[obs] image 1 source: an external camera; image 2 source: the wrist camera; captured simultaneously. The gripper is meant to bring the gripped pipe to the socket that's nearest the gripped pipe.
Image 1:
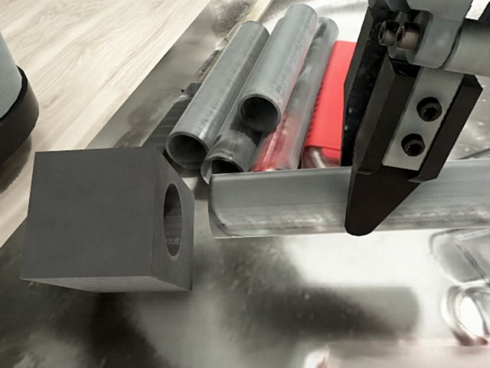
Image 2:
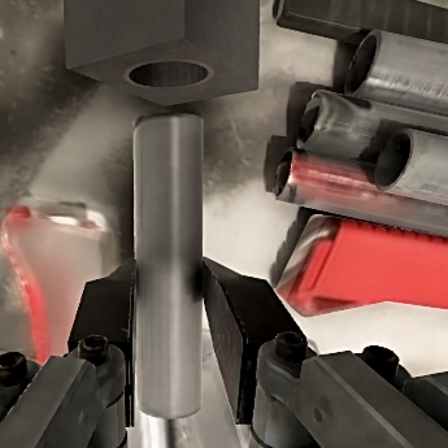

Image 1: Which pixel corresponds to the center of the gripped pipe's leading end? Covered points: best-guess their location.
(214, 206)

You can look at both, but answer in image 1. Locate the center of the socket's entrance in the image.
(173, 219)

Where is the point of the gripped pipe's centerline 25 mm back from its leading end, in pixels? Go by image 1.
(287, 202)

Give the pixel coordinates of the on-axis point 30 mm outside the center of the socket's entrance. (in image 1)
(257, 216)

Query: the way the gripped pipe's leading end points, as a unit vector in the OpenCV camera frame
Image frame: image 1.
[-0.99, 0.05, 0.13]

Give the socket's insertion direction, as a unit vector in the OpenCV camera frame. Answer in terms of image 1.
[-0.99, 0.04, 0.11]

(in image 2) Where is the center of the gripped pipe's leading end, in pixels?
(168, 121)

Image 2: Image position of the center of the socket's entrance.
(168, 75)

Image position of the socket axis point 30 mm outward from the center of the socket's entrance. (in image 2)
(169, 169)

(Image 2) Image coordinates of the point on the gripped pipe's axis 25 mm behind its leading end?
(168, 202)

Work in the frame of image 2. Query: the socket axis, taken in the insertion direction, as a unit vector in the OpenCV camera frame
[-0.02, -0.99, -0.11]

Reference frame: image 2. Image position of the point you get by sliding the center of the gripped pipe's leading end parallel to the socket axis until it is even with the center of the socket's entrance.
(167, 69)

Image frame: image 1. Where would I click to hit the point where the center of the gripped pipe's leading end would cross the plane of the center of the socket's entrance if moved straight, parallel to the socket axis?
(169, 207)

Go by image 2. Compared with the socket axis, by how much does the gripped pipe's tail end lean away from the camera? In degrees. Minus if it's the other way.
-1

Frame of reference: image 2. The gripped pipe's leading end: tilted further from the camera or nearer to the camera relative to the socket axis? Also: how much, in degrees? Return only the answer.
1° further

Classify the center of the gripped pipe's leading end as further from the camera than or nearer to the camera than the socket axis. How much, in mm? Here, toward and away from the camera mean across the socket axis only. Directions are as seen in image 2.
6.2 mm nearer

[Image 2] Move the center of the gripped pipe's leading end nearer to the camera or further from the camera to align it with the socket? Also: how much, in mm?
6.2 mm further

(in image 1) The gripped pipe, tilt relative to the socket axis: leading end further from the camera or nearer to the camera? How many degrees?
1° further
